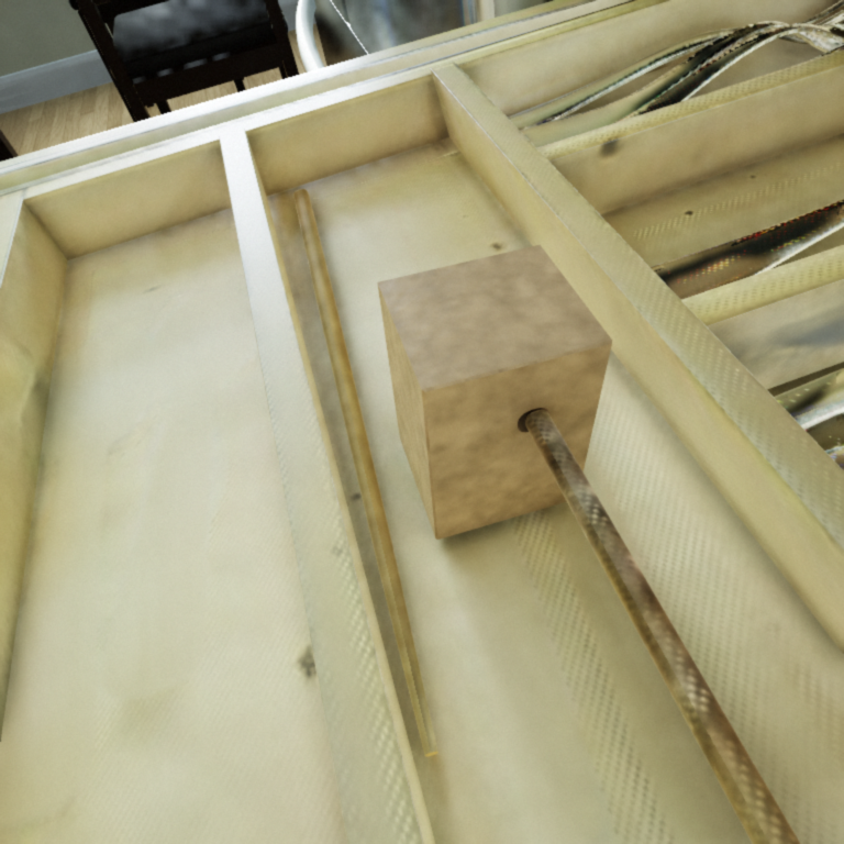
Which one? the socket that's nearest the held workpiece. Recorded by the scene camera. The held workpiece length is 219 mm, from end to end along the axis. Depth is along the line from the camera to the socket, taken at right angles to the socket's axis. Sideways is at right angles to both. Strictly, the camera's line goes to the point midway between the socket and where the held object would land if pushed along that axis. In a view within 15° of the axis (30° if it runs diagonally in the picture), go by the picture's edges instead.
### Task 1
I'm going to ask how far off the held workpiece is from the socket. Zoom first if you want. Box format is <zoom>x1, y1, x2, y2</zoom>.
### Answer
<zoom>470, 380, 610, 520</zoom>
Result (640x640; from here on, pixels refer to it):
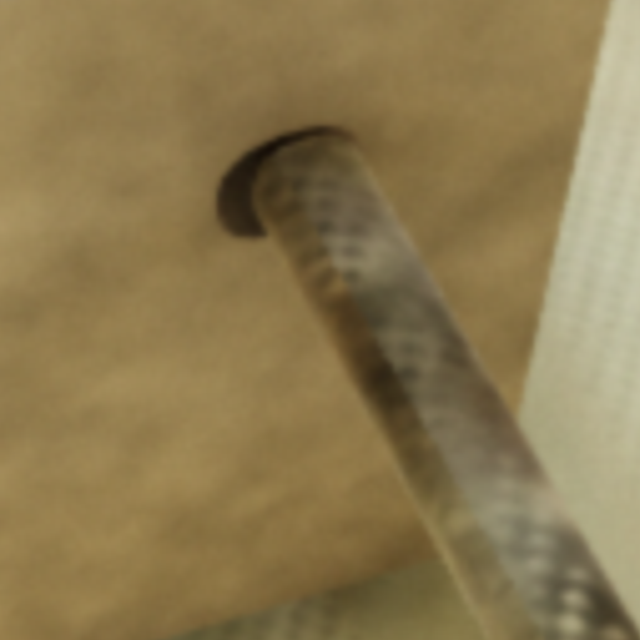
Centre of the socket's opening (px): (288, 183)
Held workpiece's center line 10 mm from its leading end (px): (390, 330)
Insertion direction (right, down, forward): [-0.28, -0.72, 0.64]
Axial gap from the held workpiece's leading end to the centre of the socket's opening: 0.15 cm
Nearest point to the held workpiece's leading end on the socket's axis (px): (301, 206)
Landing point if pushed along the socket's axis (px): (286, 145)
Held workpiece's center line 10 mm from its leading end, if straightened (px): (391, 331)
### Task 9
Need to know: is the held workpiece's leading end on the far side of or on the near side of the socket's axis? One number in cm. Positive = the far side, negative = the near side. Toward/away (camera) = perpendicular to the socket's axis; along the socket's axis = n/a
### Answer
-0.27
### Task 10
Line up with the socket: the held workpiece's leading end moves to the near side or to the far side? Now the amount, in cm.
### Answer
Far side, 0.27 cm
